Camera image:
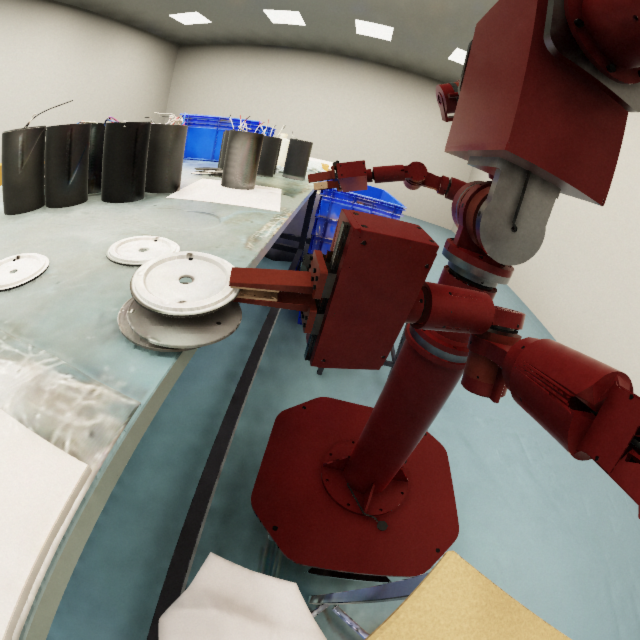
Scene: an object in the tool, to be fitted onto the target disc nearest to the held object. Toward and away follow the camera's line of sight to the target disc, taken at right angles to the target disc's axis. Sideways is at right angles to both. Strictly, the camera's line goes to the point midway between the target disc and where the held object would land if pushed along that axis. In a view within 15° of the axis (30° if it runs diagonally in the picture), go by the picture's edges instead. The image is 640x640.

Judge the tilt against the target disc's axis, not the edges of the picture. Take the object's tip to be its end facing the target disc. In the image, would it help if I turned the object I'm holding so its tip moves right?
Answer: No
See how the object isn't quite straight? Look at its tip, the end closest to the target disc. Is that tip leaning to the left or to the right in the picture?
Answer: Right
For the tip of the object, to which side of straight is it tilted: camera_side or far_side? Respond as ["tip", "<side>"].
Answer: ["tip", "far_side"]
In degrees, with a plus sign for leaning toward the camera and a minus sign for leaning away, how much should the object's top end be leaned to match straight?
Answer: -6.7°
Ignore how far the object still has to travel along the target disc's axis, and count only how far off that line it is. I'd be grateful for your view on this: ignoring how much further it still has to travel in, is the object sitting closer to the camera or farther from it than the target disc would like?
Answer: farther
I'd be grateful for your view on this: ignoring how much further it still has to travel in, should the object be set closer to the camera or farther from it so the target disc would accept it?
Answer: closer
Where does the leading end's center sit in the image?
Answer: [185, 281]
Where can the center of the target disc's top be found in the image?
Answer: [184, 308]
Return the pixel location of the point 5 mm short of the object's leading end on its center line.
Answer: [185, 276]
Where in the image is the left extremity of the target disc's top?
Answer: [127, 309]
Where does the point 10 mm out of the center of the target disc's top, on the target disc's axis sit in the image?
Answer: [184, 297]
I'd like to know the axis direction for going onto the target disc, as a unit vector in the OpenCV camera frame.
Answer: [-0.22, 0.84, 0.50]
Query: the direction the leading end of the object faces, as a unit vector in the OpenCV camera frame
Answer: [-0.23, 0.76, 0.60]
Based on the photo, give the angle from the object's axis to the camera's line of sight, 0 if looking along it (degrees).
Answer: 56.8°
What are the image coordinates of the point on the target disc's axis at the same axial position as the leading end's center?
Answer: [184, 292]
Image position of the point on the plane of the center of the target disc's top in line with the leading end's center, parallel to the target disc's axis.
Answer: [185, 297]
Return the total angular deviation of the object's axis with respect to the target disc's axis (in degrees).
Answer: 7.1°
